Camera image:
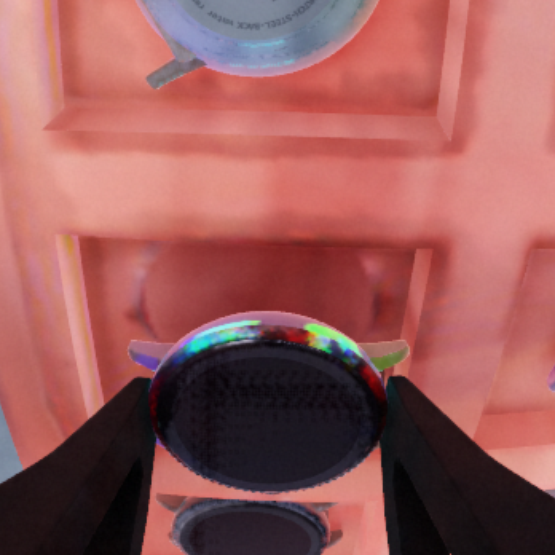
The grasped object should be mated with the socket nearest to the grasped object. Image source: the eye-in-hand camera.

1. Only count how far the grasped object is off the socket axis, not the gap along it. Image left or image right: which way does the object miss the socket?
Image right
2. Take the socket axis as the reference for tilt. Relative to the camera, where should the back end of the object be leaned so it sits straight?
Away from the camera
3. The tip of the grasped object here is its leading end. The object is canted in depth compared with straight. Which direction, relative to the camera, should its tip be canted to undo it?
Toward the camera
